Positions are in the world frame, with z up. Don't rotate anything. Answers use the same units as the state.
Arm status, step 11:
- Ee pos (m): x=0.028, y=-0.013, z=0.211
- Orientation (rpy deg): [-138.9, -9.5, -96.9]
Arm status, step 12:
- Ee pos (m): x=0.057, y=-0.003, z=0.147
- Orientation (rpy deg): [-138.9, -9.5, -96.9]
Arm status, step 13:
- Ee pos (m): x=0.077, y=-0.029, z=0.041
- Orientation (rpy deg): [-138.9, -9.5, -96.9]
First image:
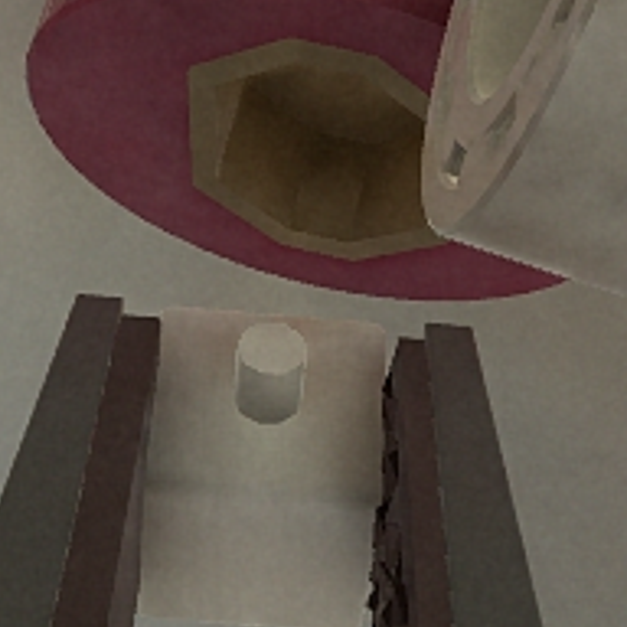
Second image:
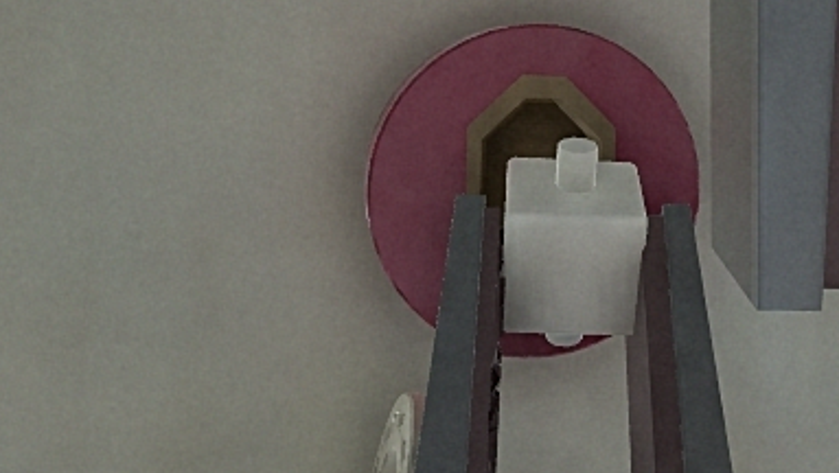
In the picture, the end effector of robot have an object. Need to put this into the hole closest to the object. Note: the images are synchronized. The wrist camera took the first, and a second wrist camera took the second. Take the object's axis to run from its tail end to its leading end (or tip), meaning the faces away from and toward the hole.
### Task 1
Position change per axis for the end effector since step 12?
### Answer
x=0.020, y=-0.026, z=-0.106
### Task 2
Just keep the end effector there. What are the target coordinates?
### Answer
x=0.077, y=-0.029, z=0.041
